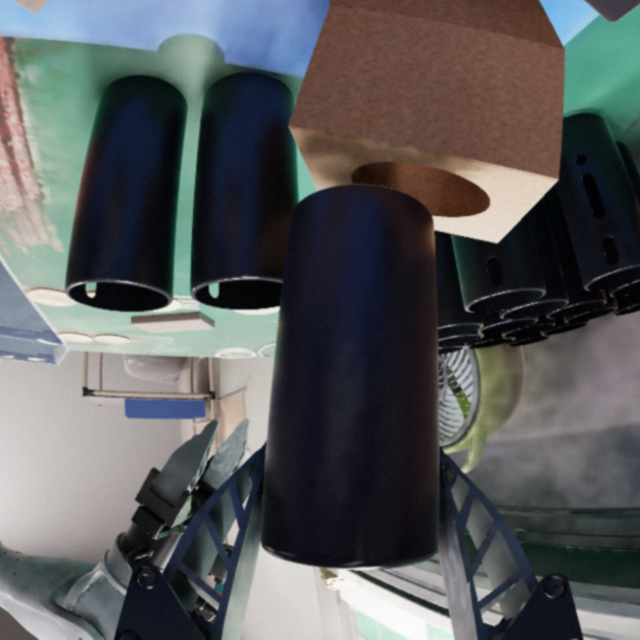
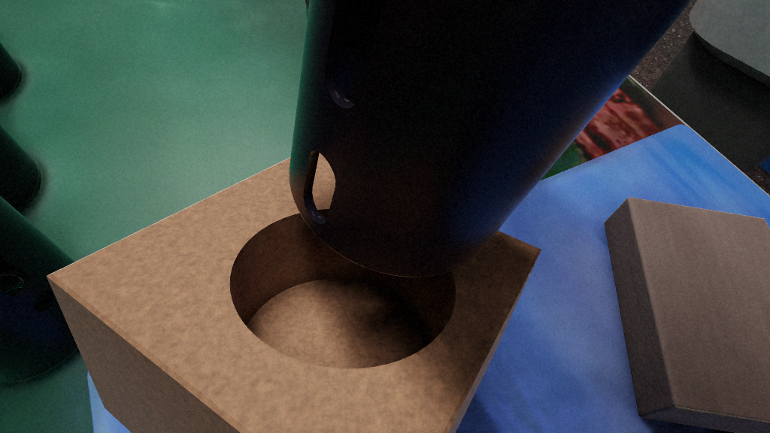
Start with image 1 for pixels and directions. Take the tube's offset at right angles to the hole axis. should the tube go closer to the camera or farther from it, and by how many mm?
closer to the camera, 1.1 mm
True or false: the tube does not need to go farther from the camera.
True
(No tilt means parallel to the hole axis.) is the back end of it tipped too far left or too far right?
right
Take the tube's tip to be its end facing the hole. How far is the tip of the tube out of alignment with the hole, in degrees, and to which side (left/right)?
10.1 degrees, left
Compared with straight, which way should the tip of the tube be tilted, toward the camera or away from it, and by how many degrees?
Toward the camera, 16.6°
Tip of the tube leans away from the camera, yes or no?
Yes
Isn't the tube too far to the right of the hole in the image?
No
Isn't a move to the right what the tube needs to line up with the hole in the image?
Yes
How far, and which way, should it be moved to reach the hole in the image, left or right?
18.2 mm right
